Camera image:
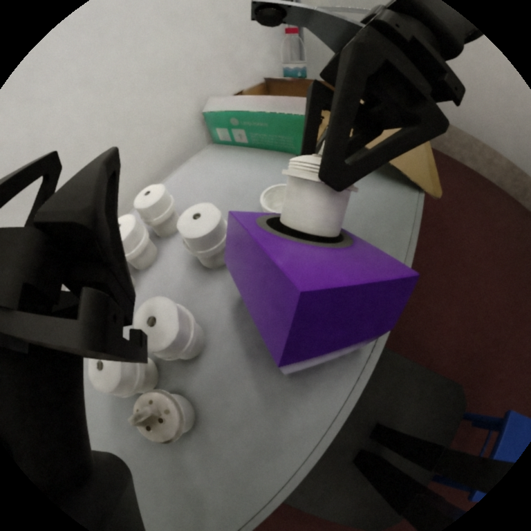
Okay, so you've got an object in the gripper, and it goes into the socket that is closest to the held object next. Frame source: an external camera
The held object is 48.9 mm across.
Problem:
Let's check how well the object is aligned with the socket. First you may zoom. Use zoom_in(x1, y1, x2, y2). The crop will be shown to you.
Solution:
zoom_in(210, 150, 360, 300)
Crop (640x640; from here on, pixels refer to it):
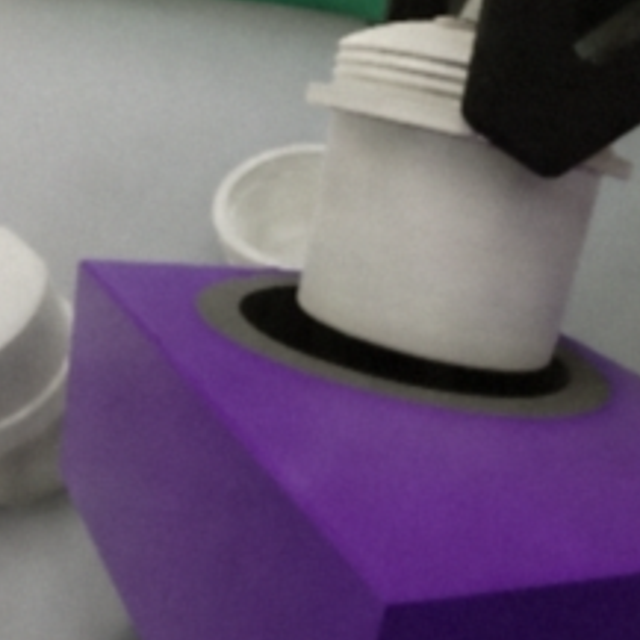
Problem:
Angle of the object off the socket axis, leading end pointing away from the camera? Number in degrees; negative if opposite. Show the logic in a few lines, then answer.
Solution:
If it were straight, the object would be seen about 76° from end-on
It's seen about 78° from end-on
Its back end leans 78 - 76 = 2° away from the camera, so its leading end points towards the camera
Answer: -2
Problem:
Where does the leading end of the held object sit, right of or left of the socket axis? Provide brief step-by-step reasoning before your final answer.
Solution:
Leading end at [424, 328], socket at [406, 333]
Gap along the axis ≈ 1.2 mm
Pushed straight in, it lands at [422, 335]
Its miss has a component of 16.1 px right
Scale that way ≈ 6.48 px/mm
Offset = 16.1 / 6.48 = 2.5 mm
Answer: right
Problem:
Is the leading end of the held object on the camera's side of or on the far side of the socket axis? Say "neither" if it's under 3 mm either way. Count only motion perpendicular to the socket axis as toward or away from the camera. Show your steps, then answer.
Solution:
Leading end at [424, 328], socket at [406, 333]
Gap along the axis ≈ 1.2 mm
Pushed straight in, it lands at [422, 335]
Its miss has a component of 1.2 px away from the camera
Scale that way ≈ 1.58 px/mm
Offset = 1.2 / 1.58 = 0.8 mm
Answer: neither
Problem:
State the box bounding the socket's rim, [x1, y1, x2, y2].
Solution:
[239, 285, 571, 398]
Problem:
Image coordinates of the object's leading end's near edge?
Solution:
[418, 359]
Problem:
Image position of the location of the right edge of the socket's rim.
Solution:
[570, 373]
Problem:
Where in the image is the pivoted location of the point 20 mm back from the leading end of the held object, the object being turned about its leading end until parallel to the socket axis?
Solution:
[451, 202]
